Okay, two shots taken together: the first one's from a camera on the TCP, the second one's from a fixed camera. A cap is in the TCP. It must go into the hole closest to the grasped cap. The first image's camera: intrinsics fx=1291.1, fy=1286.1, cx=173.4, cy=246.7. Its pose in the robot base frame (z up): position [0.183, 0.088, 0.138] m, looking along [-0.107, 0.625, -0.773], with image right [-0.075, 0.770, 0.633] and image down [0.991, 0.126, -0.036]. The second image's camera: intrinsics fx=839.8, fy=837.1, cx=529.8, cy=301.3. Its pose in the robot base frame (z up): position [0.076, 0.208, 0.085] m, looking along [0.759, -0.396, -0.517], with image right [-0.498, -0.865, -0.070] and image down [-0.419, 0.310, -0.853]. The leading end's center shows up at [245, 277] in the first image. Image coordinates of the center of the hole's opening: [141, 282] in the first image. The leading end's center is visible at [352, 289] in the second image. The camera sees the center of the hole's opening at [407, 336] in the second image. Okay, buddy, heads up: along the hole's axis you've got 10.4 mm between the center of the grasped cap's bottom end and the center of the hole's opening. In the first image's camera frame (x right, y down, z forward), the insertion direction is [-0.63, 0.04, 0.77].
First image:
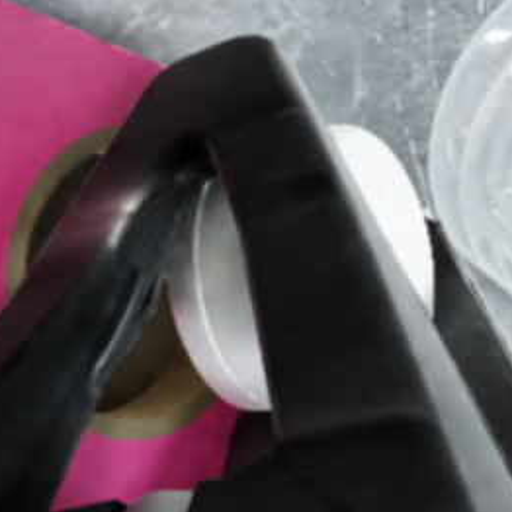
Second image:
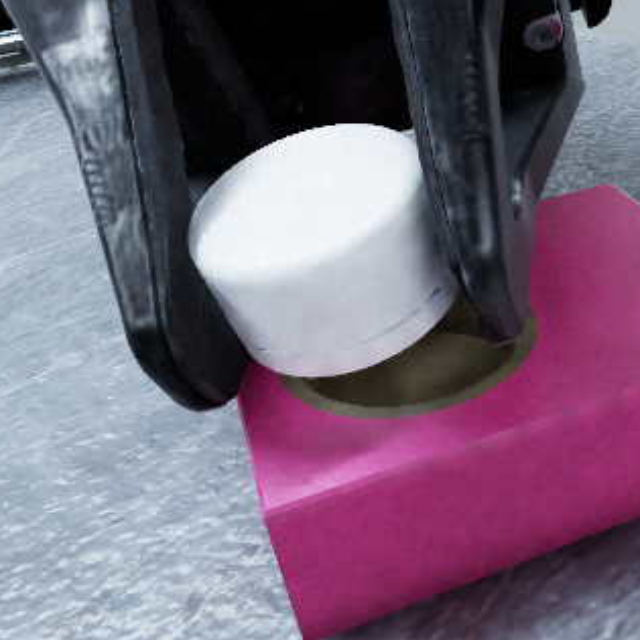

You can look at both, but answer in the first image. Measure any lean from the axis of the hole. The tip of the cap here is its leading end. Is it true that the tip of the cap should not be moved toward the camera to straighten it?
Yes

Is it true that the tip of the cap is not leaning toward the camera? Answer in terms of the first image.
No

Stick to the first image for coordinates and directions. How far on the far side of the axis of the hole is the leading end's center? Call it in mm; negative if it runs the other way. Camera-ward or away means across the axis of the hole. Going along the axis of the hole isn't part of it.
+6.7

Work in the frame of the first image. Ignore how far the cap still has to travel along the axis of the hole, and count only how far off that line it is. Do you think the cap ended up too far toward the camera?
No

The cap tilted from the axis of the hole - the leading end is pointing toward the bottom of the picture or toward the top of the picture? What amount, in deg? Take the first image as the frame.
Down, 5°

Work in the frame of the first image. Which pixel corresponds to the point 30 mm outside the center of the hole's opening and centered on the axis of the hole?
[331, 277]

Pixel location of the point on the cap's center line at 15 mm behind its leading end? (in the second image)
[308, 198]

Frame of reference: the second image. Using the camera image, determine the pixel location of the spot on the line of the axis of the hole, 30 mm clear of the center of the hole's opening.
[372, 131]

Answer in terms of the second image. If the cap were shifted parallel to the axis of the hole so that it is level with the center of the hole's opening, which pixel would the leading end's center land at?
[366, 355]

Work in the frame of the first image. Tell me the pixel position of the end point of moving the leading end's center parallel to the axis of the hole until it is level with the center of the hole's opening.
[186, 278]
